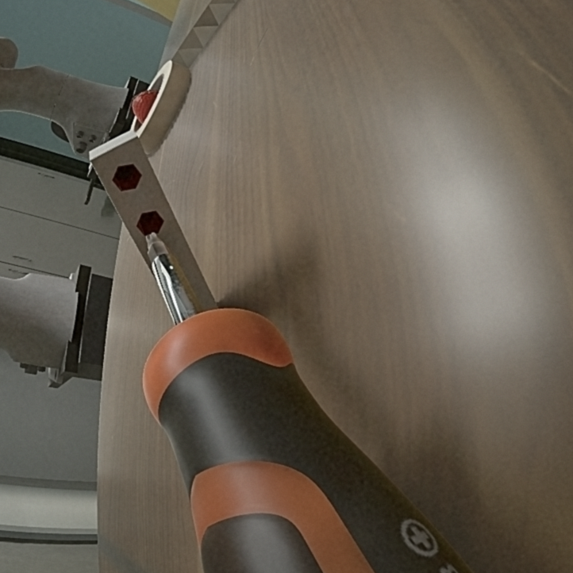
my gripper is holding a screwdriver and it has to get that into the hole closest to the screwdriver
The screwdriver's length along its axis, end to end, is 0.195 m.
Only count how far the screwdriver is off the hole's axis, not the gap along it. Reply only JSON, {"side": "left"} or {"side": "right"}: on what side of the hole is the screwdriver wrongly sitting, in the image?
{"side": "left"}
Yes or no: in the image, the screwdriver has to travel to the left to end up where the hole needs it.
No
